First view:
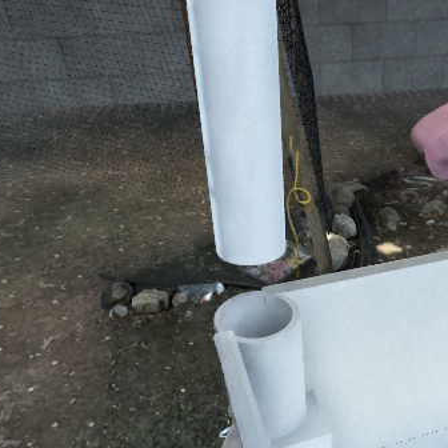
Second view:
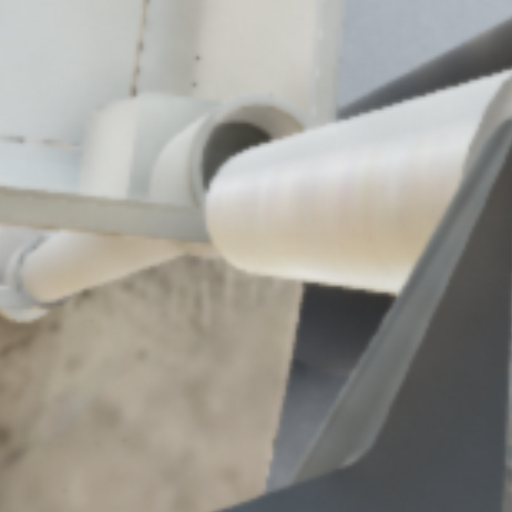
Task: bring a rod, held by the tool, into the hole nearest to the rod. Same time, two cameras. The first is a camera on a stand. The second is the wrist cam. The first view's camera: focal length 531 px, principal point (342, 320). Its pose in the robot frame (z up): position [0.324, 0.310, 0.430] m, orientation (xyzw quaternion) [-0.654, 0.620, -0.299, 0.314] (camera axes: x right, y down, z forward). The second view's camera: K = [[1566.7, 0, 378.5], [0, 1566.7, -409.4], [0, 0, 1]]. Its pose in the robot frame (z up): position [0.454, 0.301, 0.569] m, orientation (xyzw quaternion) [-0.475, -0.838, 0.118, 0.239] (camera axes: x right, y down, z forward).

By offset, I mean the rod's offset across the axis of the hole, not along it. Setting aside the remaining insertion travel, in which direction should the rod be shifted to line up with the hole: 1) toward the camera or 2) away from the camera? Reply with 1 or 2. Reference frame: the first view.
1
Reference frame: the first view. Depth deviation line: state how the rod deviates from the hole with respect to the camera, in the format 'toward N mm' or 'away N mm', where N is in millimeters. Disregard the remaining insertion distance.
away 7 mm
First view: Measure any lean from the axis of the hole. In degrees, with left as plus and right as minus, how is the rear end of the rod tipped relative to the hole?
-2°
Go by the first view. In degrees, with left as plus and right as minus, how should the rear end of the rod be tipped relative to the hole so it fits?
+2°
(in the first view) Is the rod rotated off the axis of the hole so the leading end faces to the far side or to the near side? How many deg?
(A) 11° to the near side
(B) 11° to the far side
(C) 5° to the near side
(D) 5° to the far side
C
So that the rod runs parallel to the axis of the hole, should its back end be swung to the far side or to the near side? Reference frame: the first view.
near side
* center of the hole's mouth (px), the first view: (257, 314)
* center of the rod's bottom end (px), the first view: (251, 250)
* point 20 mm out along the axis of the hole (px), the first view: (246, 232)
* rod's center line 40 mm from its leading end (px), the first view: (234, 33)
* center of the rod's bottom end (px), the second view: (263, 209)
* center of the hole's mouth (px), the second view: (258, 166)
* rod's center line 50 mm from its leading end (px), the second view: (355, 202)
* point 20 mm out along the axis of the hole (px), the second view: (296, 147)
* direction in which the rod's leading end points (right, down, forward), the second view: [-0.23, 0.37, 0.90]
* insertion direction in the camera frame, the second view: [-0.29, 0.43, 0.86]
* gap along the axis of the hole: 0.012 m
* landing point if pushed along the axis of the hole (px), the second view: (242, 217)
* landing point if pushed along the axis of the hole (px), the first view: (257, 297)
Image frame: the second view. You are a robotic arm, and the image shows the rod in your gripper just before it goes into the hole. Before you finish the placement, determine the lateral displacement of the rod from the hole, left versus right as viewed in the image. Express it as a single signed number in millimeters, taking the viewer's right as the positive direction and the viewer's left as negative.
-2 mm
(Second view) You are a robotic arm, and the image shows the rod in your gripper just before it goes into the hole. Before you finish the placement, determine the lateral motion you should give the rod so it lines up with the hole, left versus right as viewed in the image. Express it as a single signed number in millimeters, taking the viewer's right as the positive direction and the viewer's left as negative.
+2 mm
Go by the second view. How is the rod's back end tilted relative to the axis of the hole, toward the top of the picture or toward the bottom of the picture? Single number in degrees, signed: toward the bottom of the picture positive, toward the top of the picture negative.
+4
